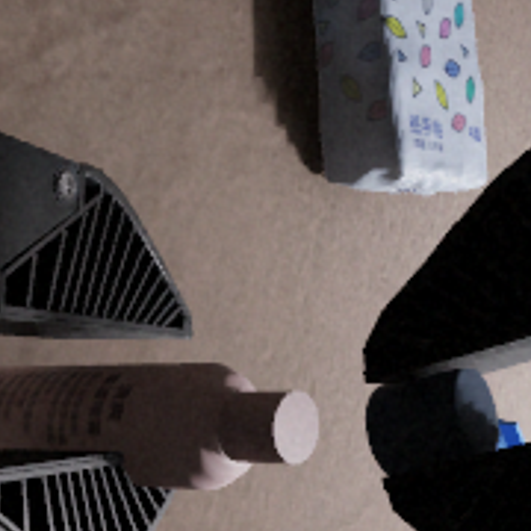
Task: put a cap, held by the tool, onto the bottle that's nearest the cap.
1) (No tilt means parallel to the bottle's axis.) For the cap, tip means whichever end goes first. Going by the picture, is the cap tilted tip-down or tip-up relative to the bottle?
tip-down

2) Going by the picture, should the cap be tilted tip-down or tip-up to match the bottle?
tip-up

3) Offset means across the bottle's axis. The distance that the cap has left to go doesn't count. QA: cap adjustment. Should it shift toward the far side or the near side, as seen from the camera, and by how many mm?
Near side, 1.9 mm

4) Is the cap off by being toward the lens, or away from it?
Away from the lens, 1.9 mm.

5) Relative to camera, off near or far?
Far
